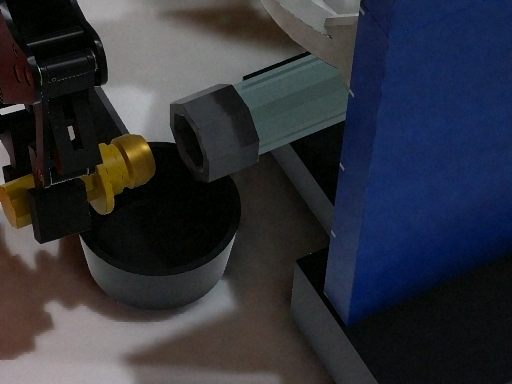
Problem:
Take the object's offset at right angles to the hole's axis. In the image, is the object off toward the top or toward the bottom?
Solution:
Top
